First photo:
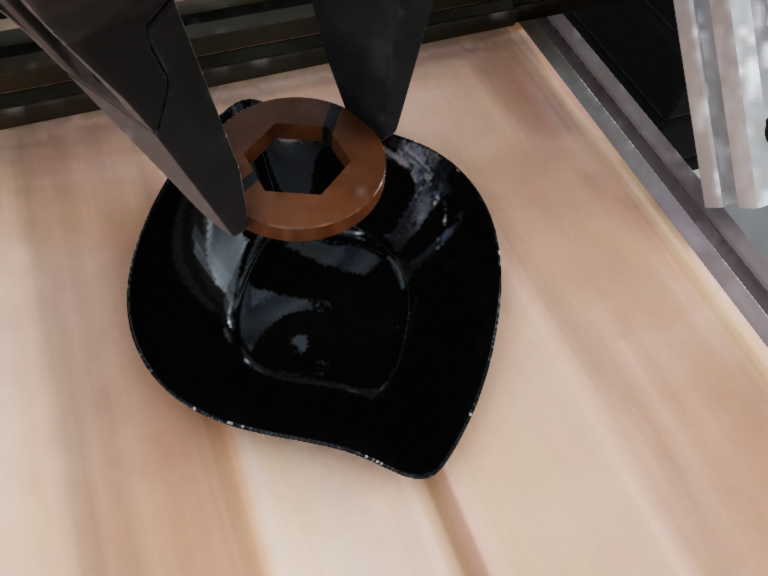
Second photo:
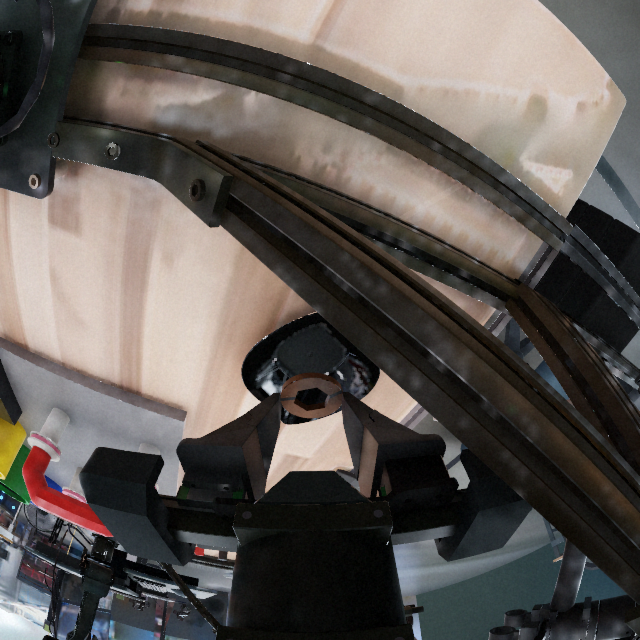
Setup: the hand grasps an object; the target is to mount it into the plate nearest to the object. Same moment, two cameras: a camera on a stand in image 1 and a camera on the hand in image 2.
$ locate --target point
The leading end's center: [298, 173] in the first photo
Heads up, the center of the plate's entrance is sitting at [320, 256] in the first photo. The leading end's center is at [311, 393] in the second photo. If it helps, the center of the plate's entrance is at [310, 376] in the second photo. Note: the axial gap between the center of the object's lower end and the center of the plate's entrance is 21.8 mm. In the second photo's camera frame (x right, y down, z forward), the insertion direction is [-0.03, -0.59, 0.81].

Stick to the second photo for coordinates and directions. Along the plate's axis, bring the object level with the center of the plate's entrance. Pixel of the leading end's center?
[311, 368]

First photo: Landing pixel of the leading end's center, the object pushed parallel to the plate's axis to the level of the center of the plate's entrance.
[301, 235]

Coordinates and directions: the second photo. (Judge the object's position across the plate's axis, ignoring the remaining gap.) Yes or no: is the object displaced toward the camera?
Yes

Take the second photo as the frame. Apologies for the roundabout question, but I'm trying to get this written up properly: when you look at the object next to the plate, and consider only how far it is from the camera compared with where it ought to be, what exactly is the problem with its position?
It's too close to the camera

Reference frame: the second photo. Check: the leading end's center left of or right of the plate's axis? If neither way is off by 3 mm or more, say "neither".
neither

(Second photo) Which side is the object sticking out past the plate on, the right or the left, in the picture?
right

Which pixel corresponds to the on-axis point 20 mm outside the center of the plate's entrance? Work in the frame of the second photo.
[310, 399]

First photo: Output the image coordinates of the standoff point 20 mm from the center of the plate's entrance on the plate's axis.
[320, 201]
